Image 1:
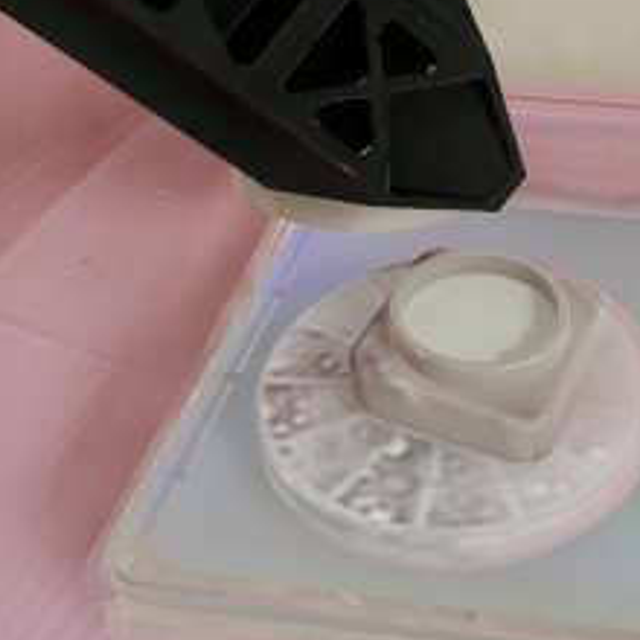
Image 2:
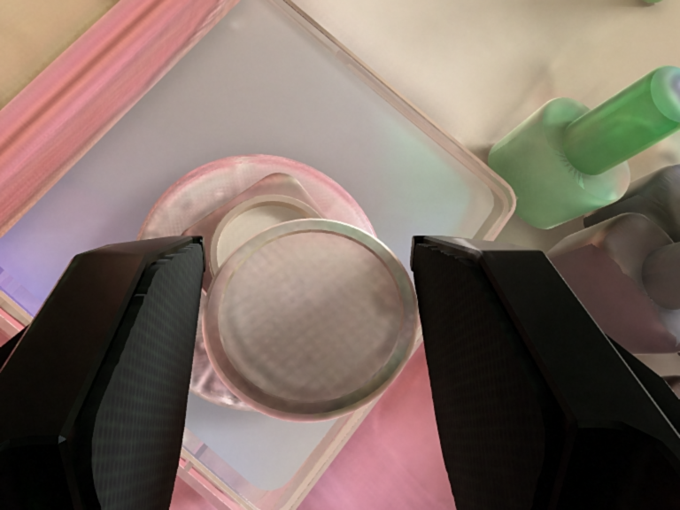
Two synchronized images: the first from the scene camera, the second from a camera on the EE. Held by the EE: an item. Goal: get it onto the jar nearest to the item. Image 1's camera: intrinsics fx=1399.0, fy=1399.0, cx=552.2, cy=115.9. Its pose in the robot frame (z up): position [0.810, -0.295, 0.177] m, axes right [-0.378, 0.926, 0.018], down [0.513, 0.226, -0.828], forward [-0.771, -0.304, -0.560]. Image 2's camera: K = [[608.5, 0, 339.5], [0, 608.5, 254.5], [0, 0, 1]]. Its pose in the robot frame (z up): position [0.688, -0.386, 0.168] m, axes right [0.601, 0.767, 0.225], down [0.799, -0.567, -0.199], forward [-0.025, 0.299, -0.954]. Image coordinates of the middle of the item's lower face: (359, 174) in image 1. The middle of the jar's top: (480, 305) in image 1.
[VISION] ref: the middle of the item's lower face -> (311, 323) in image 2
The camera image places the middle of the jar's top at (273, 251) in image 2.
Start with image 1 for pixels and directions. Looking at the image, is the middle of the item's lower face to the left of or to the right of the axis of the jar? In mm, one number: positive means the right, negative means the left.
-15.0

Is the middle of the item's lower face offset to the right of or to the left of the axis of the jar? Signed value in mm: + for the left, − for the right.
15.0

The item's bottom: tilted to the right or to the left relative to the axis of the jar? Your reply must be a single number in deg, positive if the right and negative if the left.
-4

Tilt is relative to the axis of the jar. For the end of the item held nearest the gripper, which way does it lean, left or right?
right

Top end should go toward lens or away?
toward

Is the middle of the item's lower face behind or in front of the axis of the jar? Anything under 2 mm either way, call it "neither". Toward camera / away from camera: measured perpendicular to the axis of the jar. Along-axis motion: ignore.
in front

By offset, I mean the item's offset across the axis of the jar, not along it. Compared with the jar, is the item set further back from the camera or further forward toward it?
Further forward

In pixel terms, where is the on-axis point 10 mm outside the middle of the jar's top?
(479, 250)

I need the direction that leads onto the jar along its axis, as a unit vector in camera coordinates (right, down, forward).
[-0.02, 0.83, 0.56]

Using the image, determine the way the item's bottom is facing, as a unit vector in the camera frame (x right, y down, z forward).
[-0.07, 0.92, 0.38]

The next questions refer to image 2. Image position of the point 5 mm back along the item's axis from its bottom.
(312, 314)

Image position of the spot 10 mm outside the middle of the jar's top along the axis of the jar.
(280, 240)

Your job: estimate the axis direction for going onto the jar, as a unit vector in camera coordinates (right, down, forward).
[-0.23, 0.20, 0.95]

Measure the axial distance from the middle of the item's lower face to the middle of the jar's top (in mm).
30.5 mm

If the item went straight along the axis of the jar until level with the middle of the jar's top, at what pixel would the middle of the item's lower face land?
(283, 337)

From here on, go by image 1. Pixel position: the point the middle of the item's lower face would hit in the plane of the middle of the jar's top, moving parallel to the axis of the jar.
(372, 357)
